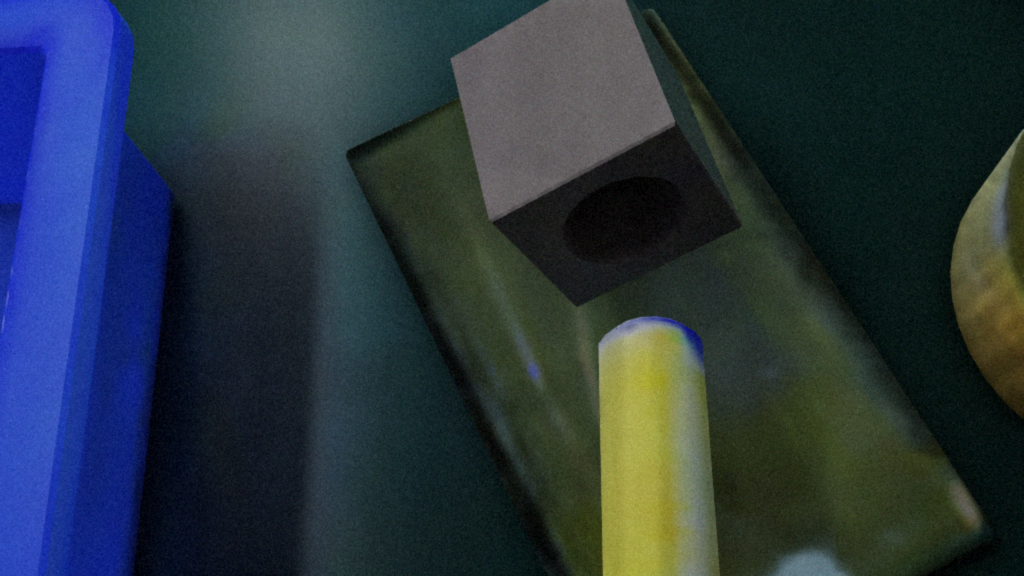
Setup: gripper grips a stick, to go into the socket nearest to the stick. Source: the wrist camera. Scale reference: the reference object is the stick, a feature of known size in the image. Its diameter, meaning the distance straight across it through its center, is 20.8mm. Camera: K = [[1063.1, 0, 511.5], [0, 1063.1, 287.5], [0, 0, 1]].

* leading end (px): [649, 333]
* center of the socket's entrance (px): [626, 222]
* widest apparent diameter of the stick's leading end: 87 px
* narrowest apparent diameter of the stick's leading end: 41 px
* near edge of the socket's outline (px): [612, 181]
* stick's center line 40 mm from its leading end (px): [658, 523]
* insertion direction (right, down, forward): [-0.19, -0.78, 0.60]
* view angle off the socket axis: 52 degrees
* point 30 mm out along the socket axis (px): [666, 341]
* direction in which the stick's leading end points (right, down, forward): [0.02, -0.86, 0.51]
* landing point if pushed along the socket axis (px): [626, 264]
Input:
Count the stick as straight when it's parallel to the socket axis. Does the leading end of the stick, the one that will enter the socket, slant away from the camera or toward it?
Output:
toward
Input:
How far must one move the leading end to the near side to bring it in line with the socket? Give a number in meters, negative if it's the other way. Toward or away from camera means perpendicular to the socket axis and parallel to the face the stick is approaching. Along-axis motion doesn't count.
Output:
0.014
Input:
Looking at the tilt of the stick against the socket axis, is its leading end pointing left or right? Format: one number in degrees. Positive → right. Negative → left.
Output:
14
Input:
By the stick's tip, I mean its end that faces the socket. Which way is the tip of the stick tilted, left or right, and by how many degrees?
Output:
Right, 14 degrees
